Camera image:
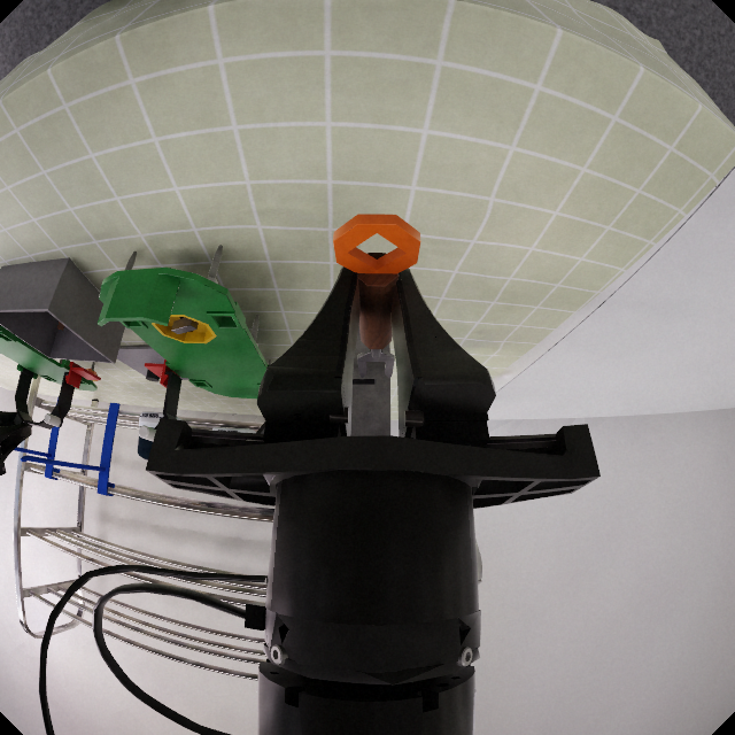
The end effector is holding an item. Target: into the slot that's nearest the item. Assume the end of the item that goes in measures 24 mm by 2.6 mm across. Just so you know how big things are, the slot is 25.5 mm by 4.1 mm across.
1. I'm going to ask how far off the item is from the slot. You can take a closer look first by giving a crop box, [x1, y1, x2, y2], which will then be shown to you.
[330, 310, 450, 430]
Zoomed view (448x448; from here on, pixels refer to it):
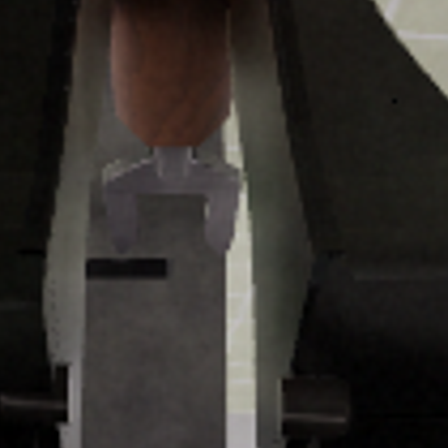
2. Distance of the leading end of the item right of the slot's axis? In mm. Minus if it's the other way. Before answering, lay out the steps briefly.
Leading end at [171, 250], slot at [104, 268]
Gap along the axis ≈ 1.2 mm
Pushed straight in, it lands at [171, 251]
Its miss has a component of 69.3 px right
Scale that way ≈ 4.96 px/mm
Offset = 69.3 / 4.96 = 14.0 mm
Answer: 14.0
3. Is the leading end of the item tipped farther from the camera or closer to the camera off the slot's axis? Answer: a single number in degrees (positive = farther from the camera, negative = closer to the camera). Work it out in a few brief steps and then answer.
If it were straight, the item would be seen about 19° from end-on
It's seen about 18° from end-on
Its tail end leans 19 - 18 = 1° closer to the camera, so its leading end points farther from the camera
Answer: 1
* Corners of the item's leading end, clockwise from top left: [116, 243], [227, 244], [227, 256], [116, 255]
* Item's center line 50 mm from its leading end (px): [172, 155]
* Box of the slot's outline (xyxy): [41, 258, 167, 278]
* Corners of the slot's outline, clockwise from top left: [41, 258], [167, 258], [167, 278], [41, 278]
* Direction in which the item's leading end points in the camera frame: [0.02, 0.33, 0.94]
